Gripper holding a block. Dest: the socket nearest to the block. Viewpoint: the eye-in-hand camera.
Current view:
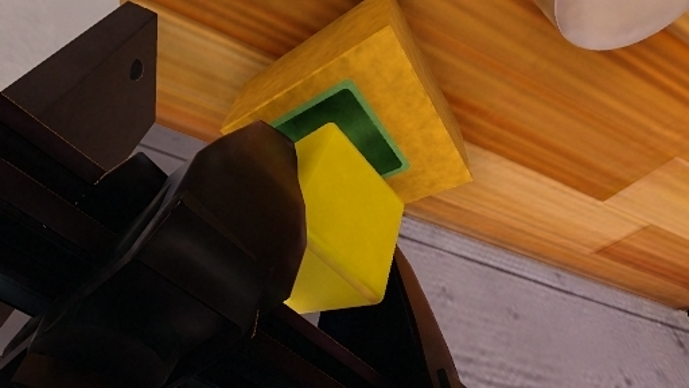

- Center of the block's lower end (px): (331, 181)
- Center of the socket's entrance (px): (334, 151)
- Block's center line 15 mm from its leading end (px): (313, 223)
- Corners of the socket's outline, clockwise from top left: (260, 135), (347, 86), (404, 166), (324, 198)
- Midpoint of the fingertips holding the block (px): (316, 213)
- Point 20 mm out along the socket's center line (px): (327, 200)
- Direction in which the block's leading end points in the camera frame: [0.28, -0.70, 0.66]
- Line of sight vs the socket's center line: 41°
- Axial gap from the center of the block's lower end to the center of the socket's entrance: 1.5 cm
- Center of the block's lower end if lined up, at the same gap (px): (328, 187)
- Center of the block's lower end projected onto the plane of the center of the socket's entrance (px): (336, 145)
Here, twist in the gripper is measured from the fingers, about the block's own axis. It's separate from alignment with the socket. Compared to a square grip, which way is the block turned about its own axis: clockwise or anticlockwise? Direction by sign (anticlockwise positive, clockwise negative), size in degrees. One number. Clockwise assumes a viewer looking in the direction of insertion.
1
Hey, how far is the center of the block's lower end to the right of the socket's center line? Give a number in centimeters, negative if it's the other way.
0.1
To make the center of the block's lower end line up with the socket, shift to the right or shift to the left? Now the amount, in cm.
Left, 0.1 cm
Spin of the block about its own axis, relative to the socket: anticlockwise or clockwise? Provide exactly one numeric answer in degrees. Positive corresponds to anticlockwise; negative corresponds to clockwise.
7
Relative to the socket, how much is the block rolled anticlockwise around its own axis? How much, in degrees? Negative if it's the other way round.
7
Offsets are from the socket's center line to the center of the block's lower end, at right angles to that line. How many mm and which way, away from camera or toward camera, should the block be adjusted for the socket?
2 mm away from the camera.
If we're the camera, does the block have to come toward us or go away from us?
away from us
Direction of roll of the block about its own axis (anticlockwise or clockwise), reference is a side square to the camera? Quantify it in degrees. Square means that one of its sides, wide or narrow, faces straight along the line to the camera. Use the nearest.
Clockwise, 31°
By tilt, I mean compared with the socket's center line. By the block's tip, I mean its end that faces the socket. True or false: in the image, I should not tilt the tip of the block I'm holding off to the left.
False
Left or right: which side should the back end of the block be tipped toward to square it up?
Right
